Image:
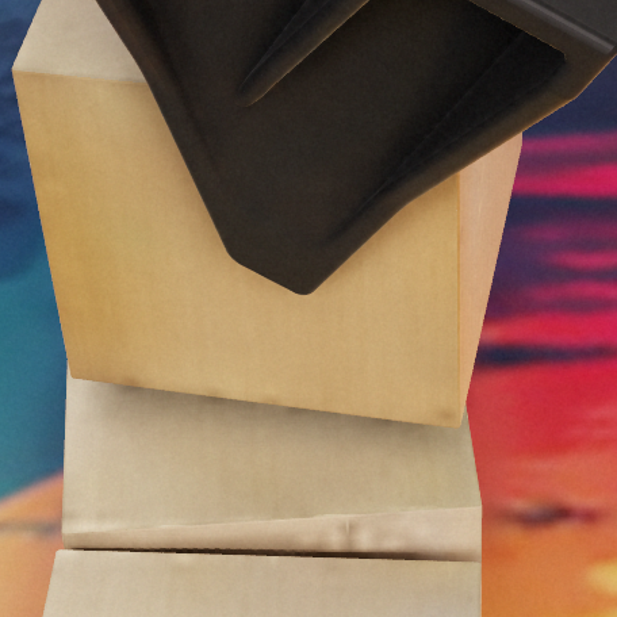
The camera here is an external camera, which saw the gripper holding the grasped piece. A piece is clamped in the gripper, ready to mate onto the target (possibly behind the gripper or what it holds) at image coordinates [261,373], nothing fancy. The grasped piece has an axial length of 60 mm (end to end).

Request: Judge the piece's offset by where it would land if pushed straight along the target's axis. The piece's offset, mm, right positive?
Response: 7.3 mm
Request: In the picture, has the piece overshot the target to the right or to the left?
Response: It has overshot to the right.
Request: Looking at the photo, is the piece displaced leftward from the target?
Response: No
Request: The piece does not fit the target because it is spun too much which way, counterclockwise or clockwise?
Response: clockwise
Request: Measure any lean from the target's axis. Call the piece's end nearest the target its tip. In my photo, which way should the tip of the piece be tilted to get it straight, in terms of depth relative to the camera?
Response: Toward the camera
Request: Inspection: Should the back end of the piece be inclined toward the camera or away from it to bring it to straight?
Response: The back end should be inclined 7° away from the camera.
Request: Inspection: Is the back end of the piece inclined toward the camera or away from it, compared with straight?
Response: The back end is inclined 7° toward the camera.
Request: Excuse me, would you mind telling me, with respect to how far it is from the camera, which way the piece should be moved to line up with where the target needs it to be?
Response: Nearer the camera
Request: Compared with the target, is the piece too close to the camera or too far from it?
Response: Too far
